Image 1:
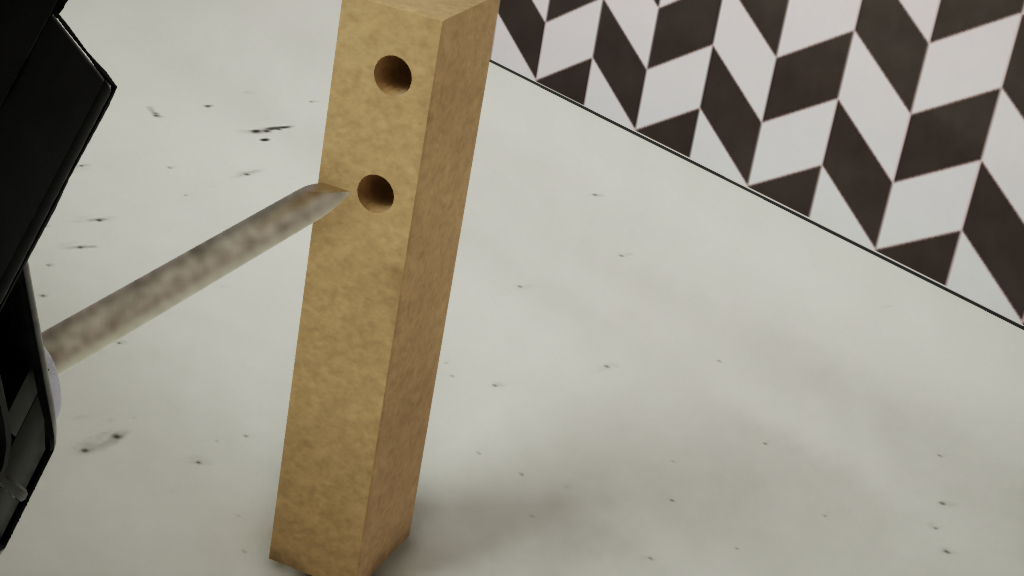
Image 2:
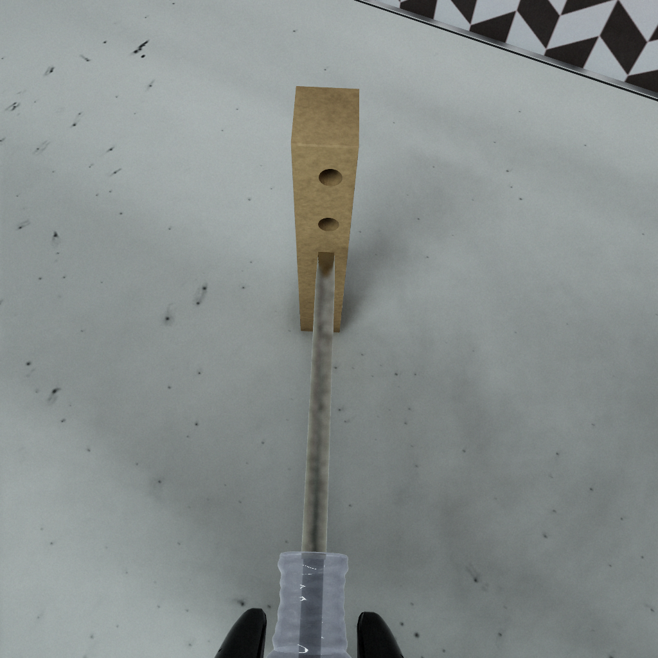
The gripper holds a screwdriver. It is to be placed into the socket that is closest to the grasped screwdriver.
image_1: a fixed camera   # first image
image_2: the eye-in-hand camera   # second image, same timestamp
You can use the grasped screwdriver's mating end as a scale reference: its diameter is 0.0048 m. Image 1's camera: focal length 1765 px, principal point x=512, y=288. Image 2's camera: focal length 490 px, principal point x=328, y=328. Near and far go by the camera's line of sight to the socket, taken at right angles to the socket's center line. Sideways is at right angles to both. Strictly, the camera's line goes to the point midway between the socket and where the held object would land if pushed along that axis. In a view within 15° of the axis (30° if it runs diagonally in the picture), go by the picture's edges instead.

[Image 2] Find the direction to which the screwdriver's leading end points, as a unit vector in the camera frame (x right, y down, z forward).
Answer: [0.03, -0.89, 0.46]
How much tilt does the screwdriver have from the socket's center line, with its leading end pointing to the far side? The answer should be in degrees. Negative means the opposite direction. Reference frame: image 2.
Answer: 0
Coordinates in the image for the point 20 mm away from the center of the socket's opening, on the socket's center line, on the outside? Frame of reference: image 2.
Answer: x=326, y=285
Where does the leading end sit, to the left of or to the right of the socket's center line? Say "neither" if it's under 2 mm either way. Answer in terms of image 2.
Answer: neither
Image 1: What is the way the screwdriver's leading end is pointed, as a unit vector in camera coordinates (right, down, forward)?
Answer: [0.38, -0.32, 0.87]
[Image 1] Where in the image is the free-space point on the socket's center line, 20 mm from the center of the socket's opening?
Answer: x=308, y=235
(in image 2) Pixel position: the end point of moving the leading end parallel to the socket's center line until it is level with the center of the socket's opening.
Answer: x=327, y=213
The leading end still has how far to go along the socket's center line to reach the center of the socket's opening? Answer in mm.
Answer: 13 mm
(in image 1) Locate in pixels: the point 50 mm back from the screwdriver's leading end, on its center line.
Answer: x=127, y=309
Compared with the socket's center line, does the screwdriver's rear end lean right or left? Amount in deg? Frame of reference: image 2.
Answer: 0°
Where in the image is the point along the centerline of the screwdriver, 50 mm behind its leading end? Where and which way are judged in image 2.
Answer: x=318, y=444
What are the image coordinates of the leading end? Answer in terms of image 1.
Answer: x=335, y=188
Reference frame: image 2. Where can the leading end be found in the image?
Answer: x=326, y=252
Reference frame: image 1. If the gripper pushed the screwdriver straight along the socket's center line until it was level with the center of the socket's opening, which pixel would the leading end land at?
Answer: x=377, y=163
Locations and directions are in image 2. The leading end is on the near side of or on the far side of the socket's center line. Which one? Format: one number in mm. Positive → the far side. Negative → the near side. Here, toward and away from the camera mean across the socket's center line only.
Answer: -5
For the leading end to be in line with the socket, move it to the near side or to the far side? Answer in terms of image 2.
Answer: Far side
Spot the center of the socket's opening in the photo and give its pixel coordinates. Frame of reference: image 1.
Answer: x=375, y=194
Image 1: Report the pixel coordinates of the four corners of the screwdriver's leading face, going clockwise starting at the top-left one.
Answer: x=322, y=180, x=350, y=188, x=348, y=197, x=321, y=188
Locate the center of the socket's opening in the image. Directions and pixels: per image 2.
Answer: x=328, y=224
